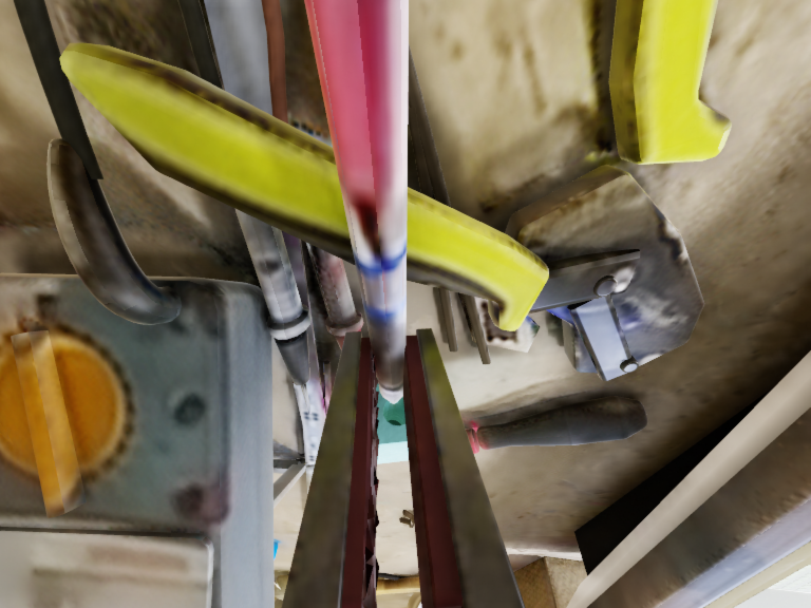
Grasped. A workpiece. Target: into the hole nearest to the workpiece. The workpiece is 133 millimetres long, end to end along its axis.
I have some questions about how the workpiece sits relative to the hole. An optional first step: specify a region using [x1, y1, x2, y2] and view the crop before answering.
[330, 320, 440, 430]
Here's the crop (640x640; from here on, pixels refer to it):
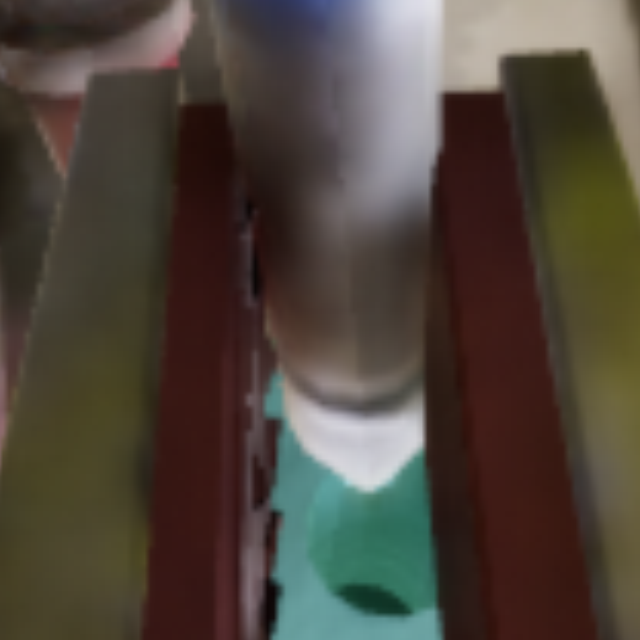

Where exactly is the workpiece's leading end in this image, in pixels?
(368, 474)

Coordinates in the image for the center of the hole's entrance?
(392, 530)

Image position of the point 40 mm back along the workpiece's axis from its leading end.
(336, 98)

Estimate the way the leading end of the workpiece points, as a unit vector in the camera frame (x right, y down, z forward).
[0.00, 0.60, 0.80]

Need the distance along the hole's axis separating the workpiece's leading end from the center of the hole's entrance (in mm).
6 mm

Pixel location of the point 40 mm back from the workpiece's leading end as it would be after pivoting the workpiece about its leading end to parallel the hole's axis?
(443, 131)

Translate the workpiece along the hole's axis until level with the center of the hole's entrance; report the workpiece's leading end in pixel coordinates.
(362, 505)

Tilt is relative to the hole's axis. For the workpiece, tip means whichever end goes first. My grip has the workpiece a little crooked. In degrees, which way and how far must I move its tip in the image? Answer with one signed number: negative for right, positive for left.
6°

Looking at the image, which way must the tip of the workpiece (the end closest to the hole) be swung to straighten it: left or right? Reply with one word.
left

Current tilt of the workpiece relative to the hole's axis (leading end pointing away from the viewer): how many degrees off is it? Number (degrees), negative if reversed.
0

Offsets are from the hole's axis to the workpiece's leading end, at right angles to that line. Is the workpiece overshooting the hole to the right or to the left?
left

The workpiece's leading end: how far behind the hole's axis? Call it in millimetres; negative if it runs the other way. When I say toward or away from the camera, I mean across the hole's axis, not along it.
1

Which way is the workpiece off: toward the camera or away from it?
Away from the camera, 1 mm.

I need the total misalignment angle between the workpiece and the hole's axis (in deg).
6°
